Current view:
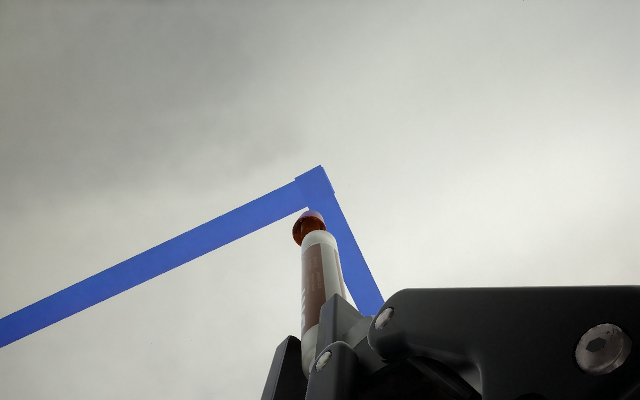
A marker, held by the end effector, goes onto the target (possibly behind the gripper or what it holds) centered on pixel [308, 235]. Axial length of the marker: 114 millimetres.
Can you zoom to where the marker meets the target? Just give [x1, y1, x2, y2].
[270, 200, 370, 300]
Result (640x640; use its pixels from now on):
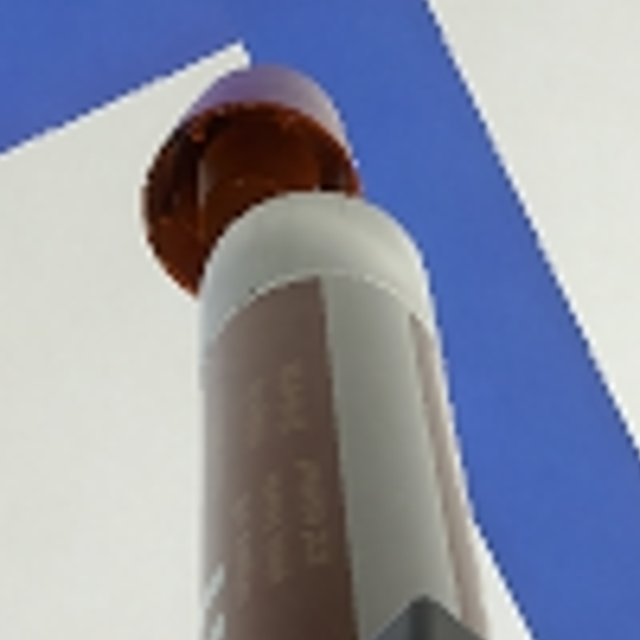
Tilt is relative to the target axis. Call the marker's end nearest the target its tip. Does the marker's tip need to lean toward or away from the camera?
It needs to lean away from the camera.
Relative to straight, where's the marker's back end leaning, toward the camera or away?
It's leaning away from the camera.
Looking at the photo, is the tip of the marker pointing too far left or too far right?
It's pointing too far left.
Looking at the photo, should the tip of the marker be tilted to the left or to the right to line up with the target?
To the right.
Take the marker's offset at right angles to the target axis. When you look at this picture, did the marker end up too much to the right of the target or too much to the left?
right
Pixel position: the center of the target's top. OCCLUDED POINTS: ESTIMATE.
(249, 226)
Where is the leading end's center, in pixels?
(314, 295)
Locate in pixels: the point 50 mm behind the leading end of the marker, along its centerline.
(344, 617)
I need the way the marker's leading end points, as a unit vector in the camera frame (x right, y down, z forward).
[-0.04, -0.29, 0.96]
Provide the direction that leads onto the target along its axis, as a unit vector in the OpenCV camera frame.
[0.03, -0.21, 0.98]
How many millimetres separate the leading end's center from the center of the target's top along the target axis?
17.2 mm
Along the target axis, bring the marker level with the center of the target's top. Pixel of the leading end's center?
(319, 230)
